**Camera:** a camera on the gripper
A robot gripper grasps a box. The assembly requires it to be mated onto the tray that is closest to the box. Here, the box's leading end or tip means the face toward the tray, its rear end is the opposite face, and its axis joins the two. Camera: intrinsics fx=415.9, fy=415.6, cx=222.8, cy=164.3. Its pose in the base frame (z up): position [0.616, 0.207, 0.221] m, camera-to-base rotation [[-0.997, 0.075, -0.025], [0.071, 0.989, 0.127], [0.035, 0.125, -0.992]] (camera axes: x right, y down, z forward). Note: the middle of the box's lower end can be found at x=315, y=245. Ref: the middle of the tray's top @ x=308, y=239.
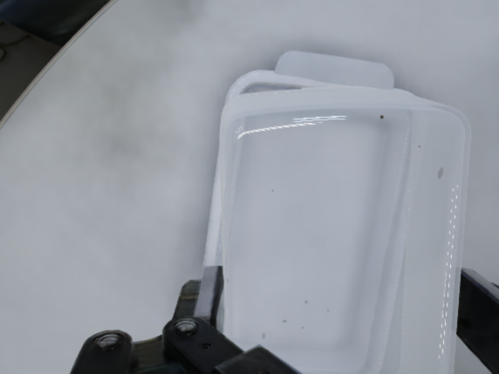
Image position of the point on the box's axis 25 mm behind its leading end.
x=323, y=267

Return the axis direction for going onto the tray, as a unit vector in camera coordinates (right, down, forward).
[-0.03, -0.12, 0.99]

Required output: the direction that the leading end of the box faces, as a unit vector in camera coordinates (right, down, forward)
[0.08, -0.17, 0.98]

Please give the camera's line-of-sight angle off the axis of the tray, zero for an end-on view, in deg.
21.9

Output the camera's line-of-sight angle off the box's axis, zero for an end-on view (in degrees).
22.0

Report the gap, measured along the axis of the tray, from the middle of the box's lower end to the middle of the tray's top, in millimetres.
10

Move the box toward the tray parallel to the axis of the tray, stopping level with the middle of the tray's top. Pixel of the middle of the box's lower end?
x=310, y=239

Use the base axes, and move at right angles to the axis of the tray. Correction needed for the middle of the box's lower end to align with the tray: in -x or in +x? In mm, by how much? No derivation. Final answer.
1 mm +x

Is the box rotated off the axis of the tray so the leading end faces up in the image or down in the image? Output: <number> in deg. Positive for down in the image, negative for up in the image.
-2.7

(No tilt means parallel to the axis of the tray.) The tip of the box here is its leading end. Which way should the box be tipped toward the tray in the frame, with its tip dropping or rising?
dropping

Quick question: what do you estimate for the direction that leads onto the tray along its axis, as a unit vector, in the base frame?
[0.00, 0.00, -1.00]

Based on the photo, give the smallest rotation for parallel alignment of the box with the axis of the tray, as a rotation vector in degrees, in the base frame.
[2, -7, 0]

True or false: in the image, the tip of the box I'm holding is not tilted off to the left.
True

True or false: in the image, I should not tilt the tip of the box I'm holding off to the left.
False

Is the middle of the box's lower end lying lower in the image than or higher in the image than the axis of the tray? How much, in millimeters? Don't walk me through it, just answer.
0 mm

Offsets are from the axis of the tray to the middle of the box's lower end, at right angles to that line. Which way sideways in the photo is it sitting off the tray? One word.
right

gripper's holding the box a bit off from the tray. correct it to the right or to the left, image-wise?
to the left

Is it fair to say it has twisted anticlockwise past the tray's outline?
Yes

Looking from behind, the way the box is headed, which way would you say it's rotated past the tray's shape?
Counterclockwise.
